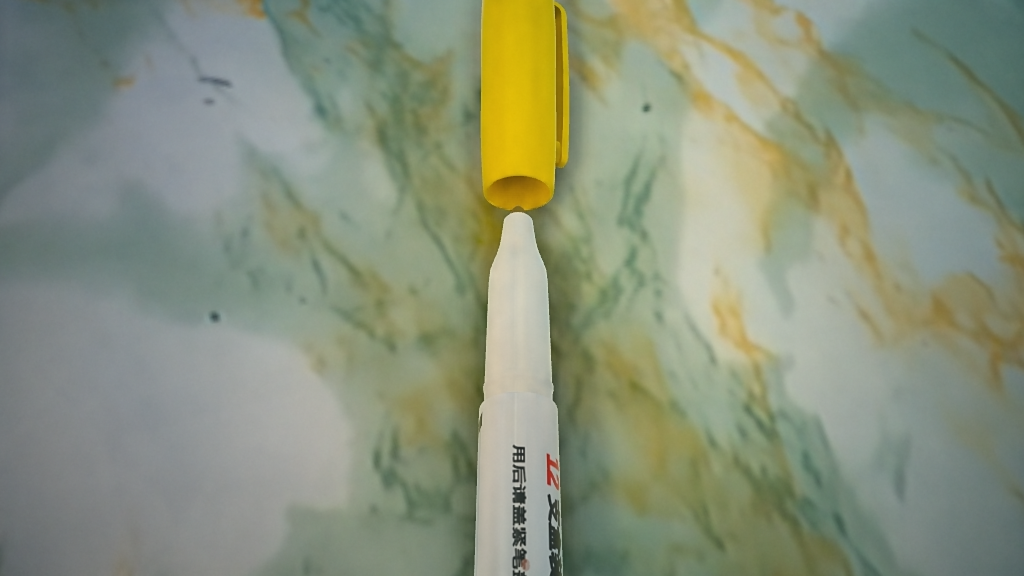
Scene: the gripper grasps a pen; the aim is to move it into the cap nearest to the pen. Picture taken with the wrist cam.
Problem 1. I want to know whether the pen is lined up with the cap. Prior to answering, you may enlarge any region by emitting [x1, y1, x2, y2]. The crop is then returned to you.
[360, 140, 690, 470]
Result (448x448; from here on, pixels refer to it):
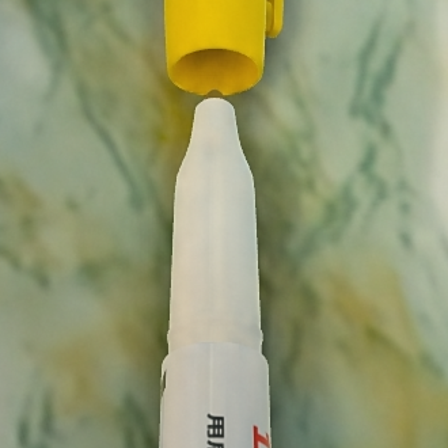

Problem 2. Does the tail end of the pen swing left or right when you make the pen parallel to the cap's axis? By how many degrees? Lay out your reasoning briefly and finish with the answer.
Leading end at (214, 90)
30 mm back along its center line: (214, 339)
If it were straight, that would be at (214, 355)
The difference has a component of 0.1 px right
At about 10.4 px/mm, that's 0.1 / 10.4 = 0.0 mm
Its tail end leans asin(0.0 / 30) = 0° that way
=> 0 degrees

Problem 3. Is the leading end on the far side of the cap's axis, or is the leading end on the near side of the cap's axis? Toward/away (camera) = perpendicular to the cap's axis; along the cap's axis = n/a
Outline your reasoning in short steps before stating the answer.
Leading end at (214, 90), cap at (215, 72)
Gap along the axis ≈ 3.3 mm
Pushed straight in, it lands at (214, 64)
Its miss has a component of 7.8 px to the near side
Scale that way ≈ 4.9 px/mm
Offset = 7.8 / 4.9 = 1.6 mm
=> Near side

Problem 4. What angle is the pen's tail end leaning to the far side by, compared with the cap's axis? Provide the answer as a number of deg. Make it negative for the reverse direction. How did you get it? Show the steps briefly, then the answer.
If it were straight, the pen would be seen about 59° from end-on
It's seen about 52° from end-on
Its tail end leans 59 - 52 = 7° to the near side, so its leading end points to the far side
=> -7

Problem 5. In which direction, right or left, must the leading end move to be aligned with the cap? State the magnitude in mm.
0.1 mm right

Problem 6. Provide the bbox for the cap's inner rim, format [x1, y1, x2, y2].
[172, 49, 257, 94]

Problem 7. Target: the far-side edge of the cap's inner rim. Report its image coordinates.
(215, 94)

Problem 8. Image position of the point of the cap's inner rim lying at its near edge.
(215, 49)

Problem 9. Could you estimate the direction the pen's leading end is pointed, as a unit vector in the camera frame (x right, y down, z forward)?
[0.00, -0.83, 0.55]
